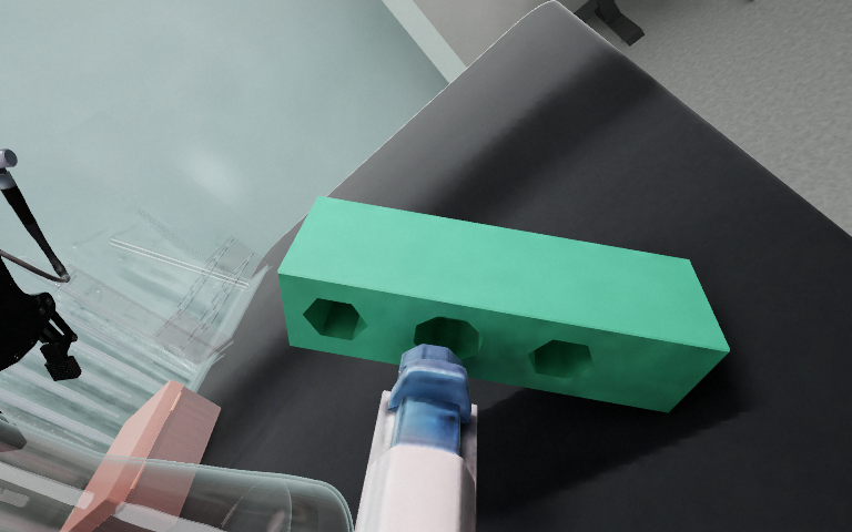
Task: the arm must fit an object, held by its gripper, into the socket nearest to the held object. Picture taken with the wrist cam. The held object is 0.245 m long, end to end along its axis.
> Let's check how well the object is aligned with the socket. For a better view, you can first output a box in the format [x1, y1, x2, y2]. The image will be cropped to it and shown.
[320, 222, 630, 532]
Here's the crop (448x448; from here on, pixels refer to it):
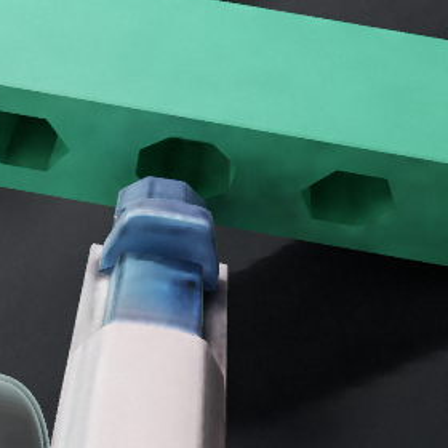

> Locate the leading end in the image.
(161, 207)

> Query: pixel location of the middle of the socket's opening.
(184, 170)

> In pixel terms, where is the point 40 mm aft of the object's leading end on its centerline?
(139, 415)

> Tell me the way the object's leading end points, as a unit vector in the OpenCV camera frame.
[0.09, -0.59, 0.80]

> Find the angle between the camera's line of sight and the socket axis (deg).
52.3 deg

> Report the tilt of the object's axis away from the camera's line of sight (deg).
49.1 deg

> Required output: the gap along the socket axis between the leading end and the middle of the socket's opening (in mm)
4.7 mm

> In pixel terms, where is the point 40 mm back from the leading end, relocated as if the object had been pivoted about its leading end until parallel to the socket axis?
(129, 426)

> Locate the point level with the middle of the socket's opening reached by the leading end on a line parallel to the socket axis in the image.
(163, 187)

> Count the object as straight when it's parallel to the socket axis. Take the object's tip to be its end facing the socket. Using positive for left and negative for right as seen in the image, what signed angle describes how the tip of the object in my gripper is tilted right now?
1.8°

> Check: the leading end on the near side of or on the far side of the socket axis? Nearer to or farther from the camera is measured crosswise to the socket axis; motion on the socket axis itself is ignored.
Far side

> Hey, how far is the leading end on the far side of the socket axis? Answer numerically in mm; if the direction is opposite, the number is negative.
6.4

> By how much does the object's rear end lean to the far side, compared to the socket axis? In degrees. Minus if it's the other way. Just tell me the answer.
-6.5

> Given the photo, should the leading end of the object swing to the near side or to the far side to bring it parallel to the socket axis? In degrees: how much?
Near side, 6.5 deg

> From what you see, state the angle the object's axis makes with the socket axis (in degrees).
6.8 deg
